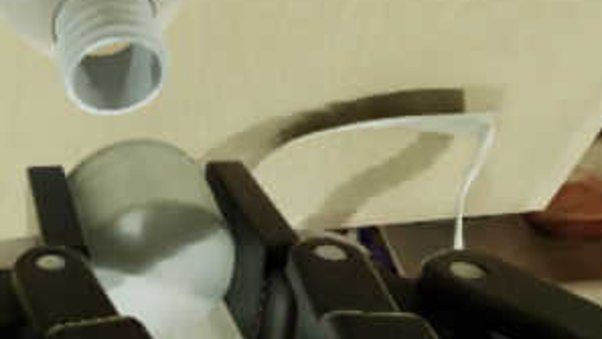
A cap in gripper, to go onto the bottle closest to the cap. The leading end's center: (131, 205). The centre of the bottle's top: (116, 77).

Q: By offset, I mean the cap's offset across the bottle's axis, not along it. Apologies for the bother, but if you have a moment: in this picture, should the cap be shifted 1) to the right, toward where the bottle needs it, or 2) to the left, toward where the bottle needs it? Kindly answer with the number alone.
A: 1

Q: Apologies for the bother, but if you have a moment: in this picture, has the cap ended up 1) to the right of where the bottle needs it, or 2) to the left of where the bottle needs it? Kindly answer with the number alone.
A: 2

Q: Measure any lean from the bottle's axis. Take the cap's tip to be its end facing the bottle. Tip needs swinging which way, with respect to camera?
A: Toward the camera.

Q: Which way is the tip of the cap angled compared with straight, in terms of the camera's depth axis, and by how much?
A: Away from the camera, 17.4°

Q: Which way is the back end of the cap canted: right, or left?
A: It's canted right.

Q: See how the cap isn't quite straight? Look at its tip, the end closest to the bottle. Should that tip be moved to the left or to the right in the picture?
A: Right
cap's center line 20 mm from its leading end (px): (151, 262)
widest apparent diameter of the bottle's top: 105 px
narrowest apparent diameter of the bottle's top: 76 px
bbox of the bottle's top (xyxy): [64, 36, 168, 115]
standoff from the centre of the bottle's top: 0.039 m
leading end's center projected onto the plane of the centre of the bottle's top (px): (104, 80)
